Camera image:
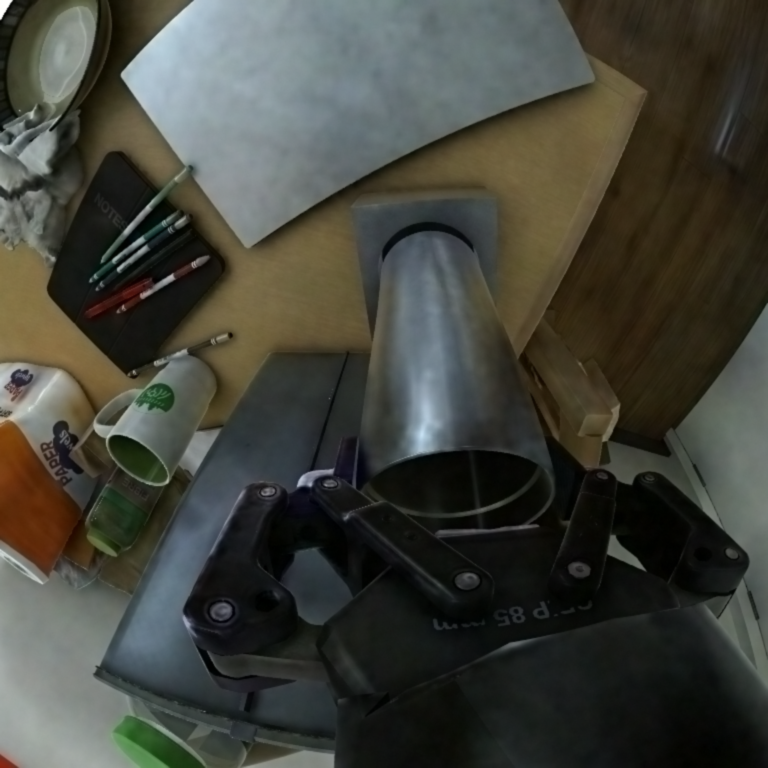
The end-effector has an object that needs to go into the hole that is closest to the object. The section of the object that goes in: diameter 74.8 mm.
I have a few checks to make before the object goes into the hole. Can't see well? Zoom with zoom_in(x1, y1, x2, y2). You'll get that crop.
zoom_in(120, 200, 540, 620)
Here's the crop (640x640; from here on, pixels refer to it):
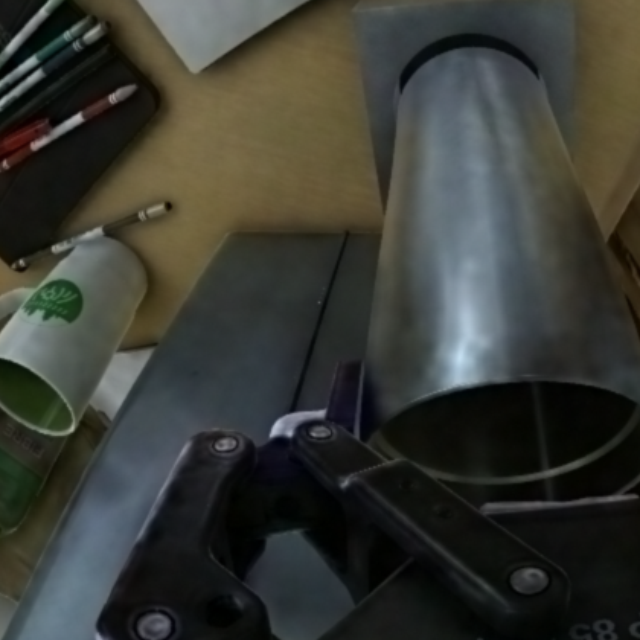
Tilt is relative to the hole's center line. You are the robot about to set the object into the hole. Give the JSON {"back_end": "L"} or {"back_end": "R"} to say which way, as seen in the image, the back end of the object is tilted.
{"back_end": "R"}
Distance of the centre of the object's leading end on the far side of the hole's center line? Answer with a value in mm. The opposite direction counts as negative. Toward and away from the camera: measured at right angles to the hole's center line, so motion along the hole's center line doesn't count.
-0.2
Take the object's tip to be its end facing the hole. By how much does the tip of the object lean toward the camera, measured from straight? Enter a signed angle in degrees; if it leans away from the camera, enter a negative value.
6°
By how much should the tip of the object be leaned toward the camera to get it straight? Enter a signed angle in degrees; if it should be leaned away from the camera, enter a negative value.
-6°
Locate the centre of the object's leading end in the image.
[473, 115]
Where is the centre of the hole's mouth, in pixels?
[471, 108]
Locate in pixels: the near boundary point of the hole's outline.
[465, 33]
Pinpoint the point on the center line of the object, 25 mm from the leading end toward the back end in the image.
[476, 139]
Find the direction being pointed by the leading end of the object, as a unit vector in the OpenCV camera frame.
[0.04, -0.69, 0.72]
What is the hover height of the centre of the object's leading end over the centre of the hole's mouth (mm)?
10.3
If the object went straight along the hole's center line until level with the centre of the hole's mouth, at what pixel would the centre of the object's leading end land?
[472, 107]
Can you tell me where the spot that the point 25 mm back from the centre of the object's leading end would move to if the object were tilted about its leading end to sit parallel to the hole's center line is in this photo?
[474, 135]
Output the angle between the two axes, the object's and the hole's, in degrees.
6
